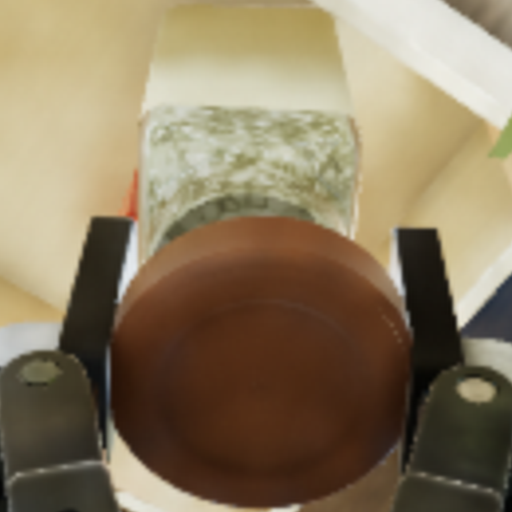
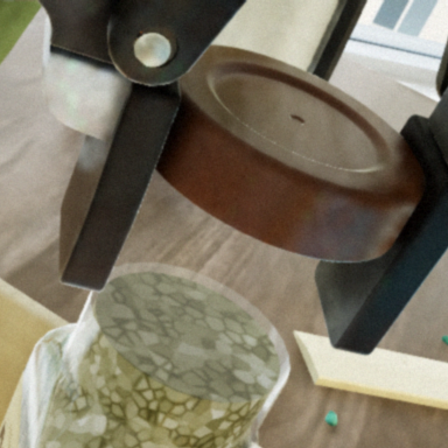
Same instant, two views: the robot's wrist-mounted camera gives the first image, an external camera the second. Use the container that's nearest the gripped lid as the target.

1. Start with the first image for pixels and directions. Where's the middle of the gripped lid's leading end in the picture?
[260, 346]
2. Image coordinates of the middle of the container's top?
[246, 286]
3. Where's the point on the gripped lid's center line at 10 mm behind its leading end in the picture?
[261, 385]
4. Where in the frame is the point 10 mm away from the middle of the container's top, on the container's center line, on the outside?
[246, 316]
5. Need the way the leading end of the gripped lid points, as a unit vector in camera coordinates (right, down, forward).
[0.00, -0.48, 0.88]
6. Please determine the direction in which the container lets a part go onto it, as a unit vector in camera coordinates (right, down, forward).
[0.00, -0.47, 0.88]
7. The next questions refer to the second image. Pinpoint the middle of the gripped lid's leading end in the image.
[267, 177]
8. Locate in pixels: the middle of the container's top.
[193, 327]
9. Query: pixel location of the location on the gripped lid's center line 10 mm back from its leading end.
[295, 123]
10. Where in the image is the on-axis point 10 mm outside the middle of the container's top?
[216, 281]
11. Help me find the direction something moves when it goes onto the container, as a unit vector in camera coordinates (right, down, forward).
[-0.38, 0.75, 0.54]
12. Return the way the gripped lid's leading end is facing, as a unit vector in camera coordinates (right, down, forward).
[-0.39, 0.74, 0.55]
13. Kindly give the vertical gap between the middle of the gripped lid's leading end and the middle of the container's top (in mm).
28 mm
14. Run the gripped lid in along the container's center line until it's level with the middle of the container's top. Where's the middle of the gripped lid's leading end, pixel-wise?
[200, 310]
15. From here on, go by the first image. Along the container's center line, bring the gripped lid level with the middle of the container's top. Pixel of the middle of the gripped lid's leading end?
[260, 257]
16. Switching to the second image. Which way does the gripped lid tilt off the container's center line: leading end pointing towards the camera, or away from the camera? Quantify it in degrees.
0 deg
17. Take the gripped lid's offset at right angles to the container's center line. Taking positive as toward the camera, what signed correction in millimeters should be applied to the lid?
+6 mm
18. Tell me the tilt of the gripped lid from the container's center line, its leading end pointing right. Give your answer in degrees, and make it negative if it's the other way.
0
